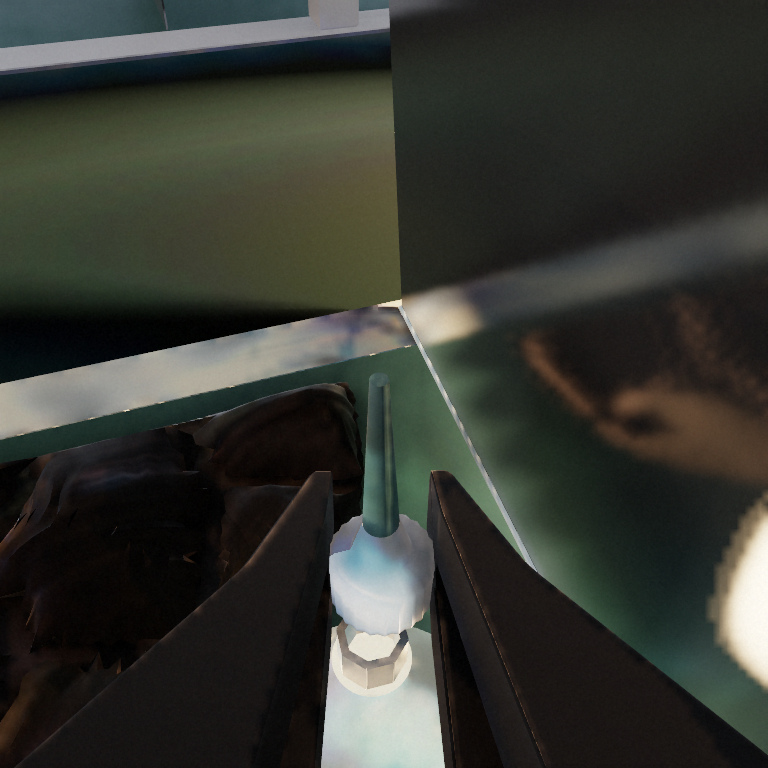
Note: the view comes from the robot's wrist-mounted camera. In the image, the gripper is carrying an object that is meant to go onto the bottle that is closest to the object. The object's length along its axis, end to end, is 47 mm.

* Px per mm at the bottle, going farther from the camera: 5.5
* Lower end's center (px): [381, 587]
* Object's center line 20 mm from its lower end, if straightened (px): [384, 512]

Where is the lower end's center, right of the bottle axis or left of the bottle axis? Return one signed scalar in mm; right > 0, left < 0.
1

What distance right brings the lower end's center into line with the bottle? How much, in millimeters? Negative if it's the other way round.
-1

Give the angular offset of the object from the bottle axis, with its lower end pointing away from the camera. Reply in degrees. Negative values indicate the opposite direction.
1
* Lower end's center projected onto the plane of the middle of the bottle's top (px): [380, 632]
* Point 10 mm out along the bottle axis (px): [372, 604]
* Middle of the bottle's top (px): [372, 634]
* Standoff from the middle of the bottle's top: 15 mm

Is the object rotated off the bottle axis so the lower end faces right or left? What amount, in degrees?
1° right
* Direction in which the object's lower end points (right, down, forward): [0.01, 0.69, 0.72]

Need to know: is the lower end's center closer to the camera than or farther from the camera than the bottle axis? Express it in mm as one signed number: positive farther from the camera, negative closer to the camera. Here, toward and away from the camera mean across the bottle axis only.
0
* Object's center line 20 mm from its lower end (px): [380, 515]
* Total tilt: 2°
